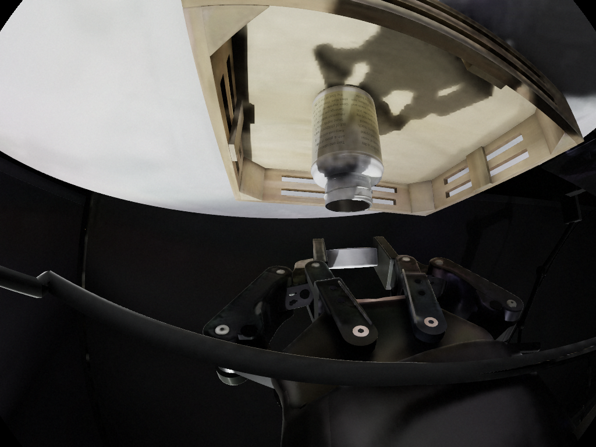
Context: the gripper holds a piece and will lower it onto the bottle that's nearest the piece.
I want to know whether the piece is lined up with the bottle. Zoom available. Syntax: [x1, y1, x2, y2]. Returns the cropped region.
[250, 150, 370, 270]
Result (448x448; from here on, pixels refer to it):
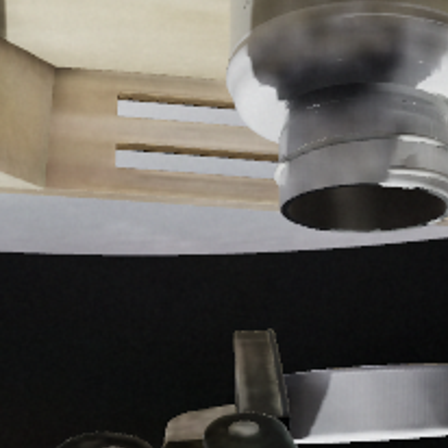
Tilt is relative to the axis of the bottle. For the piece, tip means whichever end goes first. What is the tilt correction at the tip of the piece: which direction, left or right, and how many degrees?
Right, 3.0°
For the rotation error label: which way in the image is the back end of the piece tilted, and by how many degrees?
Right, 3.0°
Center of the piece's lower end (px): [369, 377]
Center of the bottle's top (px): [367, 210]
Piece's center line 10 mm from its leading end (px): [371, 430]
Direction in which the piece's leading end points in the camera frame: [-0.03, -0.98, 0.21]
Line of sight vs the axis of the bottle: 73.4°
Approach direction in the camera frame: [0.03, -0.98, 0.22]
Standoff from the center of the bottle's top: 32.8 mm
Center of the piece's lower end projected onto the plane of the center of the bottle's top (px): [366, 207]
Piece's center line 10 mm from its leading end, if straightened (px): [369, 430]
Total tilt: 3.2°
